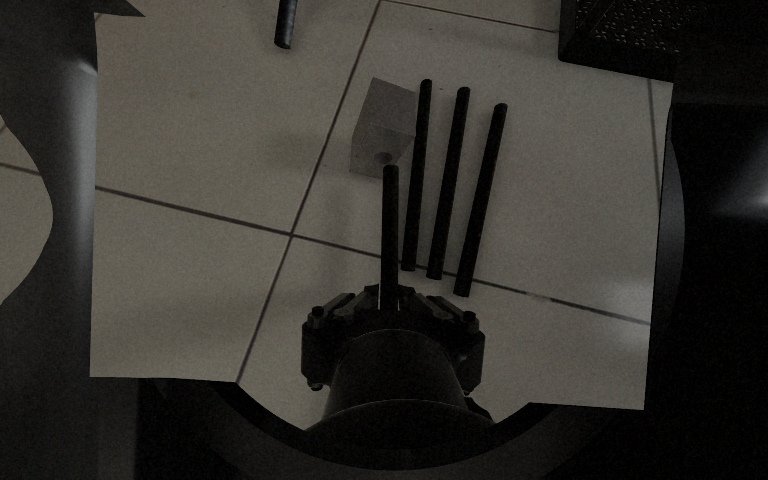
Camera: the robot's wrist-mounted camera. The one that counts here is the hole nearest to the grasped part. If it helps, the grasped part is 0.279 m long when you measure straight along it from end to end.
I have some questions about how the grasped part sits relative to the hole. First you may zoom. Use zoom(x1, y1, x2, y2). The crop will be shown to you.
zoom(330, 120, 430, 220)
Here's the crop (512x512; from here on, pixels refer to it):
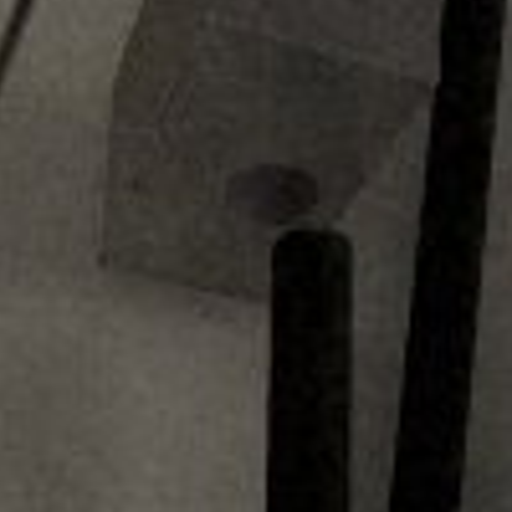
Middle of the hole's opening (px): (272, 195)
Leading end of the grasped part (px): (312, 250)
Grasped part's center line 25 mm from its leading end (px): (311, 352)
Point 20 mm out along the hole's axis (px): (270, 273)
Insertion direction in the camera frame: [0.03, -0.96, 0.28]
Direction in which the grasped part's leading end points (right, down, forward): [0.02, -0.96, 0.27]
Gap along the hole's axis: 14.1 mm
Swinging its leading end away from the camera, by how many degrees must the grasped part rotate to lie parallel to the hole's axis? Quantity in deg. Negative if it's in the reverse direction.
1
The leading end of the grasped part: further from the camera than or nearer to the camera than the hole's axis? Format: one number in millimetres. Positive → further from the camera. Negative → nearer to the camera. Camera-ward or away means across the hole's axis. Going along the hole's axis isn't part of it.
-0.3
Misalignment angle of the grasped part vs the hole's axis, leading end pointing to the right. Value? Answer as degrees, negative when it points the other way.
0
